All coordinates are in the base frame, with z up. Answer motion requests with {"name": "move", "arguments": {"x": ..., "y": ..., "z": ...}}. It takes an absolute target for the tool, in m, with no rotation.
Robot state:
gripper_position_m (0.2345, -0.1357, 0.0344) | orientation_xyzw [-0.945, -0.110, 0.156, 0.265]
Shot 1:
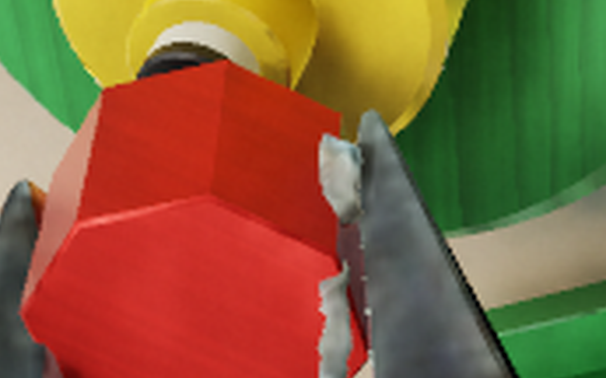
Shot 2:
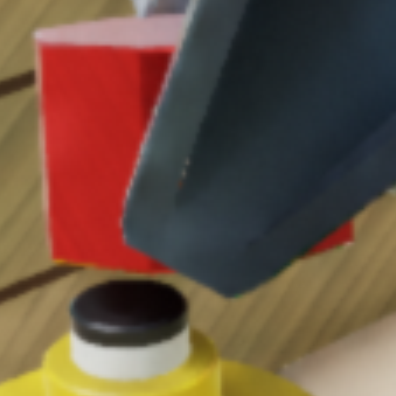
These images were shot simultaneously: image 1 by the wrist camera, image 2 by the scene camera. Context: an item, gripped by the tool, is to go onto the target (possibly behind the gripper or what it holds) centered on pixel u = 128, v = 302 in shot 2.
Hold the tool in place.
{"name": "move", "arguments": {"x": 0.2345, "y": -0.1357, "z": 0.0344}}
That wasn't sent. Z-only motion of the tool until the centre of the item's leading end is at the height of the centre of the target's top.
{"name": "move", "arguments": {"x": 0.2345, "y": -0.1357, "z": 0.0313}}
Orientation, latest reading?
[-0.945, -0.110, 0.156, 0.265]
